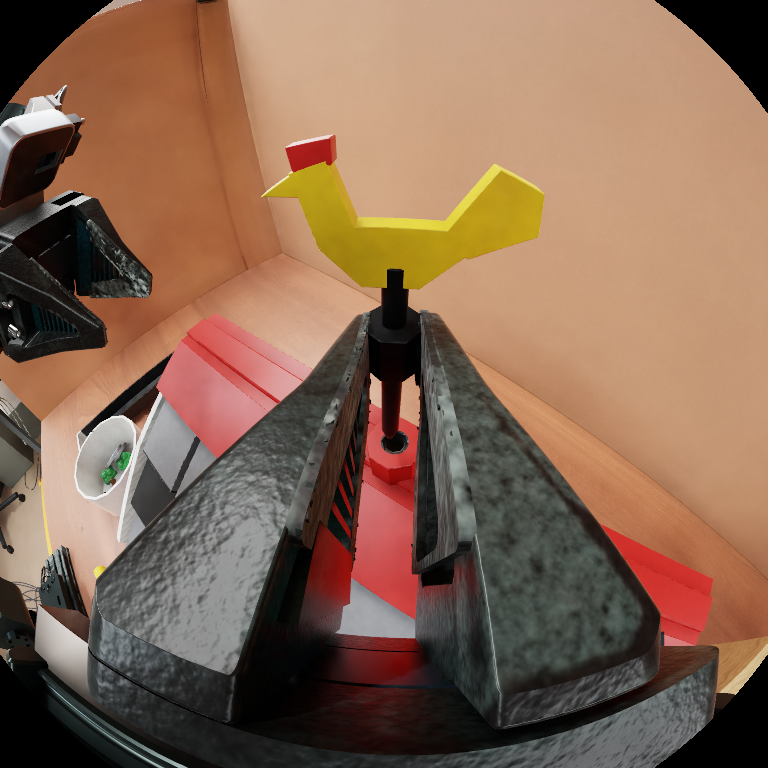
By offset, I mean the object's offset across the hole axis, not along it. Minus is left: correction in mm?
2 mm
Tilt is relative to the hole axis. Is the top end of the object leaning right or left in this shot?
Right.
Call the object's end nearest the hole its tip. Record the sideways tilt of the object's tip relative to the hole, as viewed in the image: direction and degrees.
Left, 4°
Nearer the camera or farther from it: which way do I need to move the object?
Farther from it.
